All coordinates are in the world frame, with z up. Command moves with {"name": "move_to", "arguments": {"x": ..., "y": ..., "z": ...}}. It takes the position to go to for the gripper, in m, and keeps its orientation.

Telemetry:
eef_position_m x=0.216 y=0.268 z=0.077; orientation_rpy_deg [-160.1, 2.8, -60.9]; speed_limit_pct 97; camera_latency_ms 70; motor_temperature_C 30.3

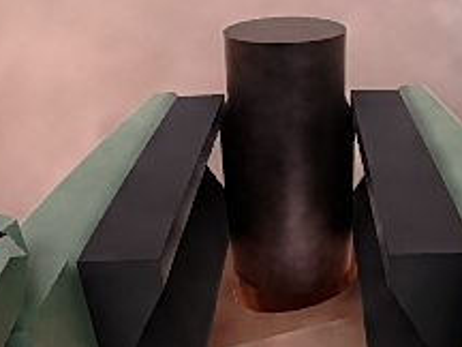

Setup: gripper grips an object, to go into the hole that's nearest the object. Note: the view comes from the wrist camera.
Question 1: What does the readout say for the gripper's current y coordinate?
0.268 m

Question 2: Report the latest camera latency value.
70 ms
